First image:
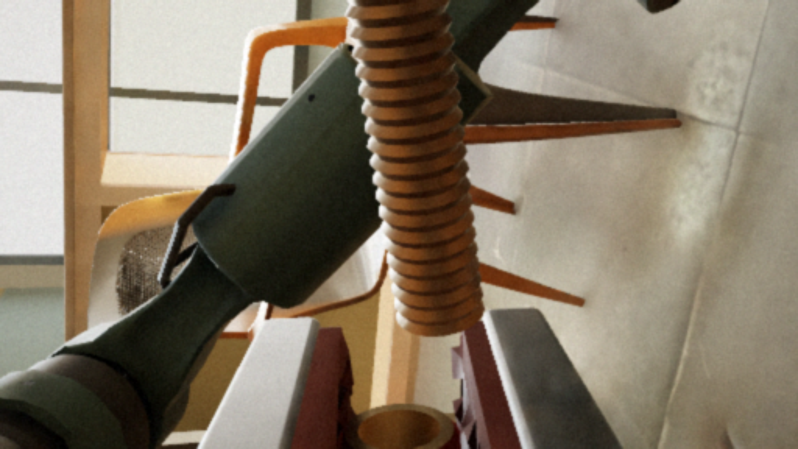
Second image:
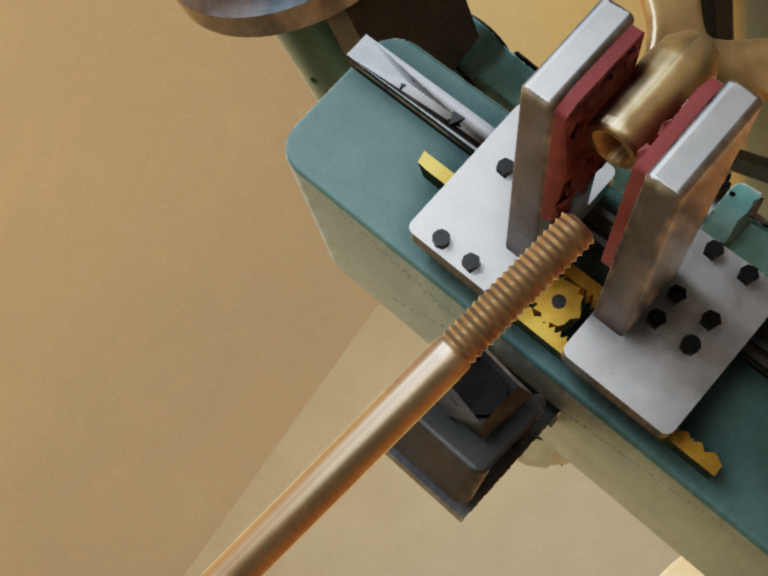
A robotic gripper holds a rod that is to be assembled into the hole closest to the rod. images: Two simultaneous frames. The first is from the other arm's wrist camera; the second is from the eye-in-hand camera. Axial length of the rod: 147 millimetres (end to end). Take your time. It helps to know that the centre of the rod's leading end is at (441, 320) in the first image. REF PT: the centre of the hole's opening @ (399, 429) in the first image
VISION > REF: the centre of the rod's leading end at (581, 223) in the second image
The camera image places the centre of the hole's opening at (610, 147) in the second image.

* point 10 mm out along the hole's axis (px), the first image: (393, 310)
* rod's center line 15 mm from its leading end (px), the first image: (413, 123)
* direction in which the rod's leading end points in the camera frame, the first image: [0.14, 0.89, 0.43]
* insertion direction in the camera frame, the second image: [0.66, -0.73, 0.15]
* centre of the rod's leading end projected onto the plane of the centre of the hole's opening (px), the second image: (627, 172)

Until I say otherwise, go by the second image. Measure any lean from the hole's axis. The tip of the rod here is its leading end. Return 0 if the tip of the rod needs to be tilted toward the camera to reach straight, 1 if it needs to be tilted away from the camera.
1

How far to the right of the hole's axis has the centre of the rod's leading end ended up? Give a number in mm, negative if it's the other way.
4.1

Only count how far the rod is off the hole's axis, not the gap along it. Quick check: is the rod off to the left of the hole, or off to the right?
It's off to the right.

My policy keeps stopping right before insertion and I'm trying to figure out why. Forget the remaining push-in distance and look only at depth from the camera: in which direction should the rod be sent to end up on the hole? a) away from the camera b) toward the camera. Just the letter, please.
b

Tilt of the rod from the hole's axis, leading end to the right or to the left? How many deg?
right, 4 degrees

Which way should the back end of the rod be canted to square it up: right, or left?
It should be canted right.
